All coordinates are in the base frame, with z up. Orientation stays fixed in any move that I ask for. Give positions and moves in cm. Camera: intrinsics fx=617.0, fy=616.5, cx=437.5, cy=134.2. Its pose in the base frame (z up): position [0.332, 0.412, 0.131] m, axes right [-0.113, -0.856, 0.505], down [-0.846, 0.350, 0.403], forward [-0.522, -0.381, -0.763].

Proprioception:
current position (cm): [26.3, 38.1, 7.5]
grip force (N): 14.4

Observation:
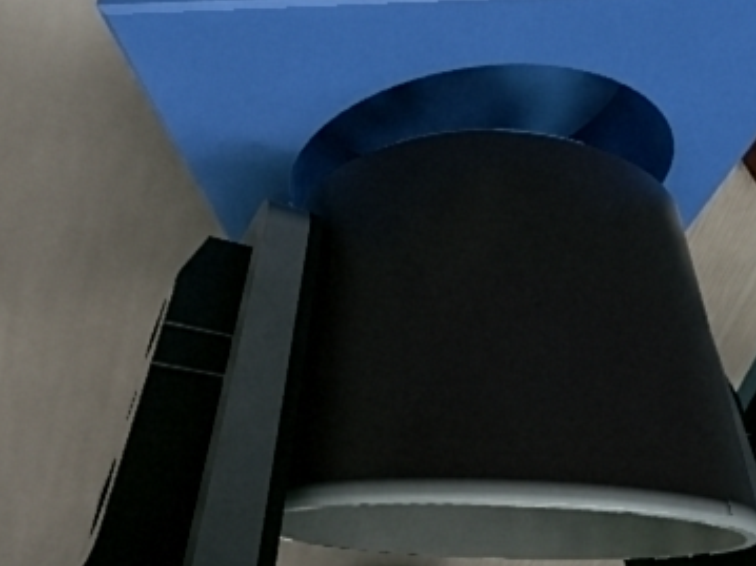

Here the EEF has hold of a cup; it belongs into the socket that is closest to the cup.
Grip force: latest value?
14.4 N
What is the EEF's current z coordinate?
7.5 cm
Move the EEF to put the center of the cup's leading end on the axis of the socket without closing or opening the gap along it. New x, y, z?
[26.3, 38.1, 7.5]
